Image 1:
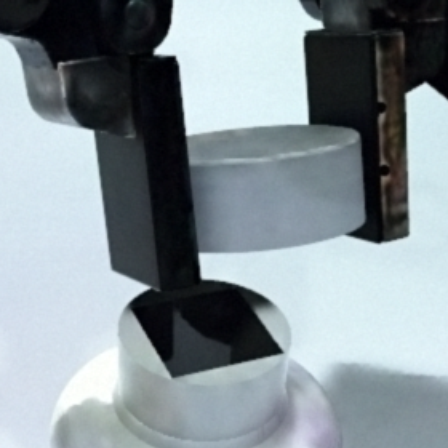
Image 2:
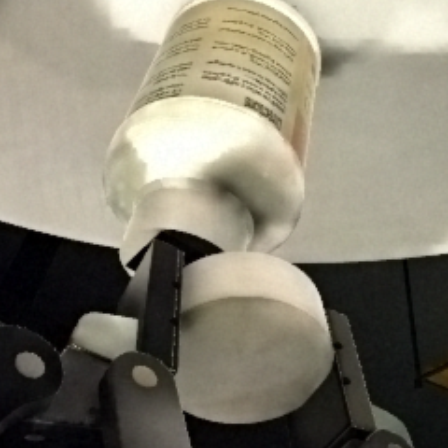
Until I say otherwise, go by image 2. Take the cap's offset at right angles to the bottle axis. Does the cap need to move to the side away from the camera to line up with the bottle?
Yes

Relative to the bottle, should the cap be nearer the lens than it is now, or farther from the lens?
Farther

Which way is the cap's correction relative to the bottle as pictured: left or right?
Left

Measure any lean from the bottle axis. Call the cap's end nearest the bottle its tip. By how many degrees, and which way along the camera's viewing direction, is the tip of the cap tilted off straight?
21.1° away from the camera

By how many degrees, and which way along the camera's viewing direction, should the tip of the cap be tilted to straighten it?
21.1° toward the camera

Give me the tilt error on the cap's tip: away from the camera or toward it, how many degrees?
Away from the camera, 21.1°

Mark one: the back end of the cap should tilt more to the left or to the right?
left

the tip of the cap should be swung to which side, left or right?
right

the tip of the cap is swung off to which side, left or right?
left
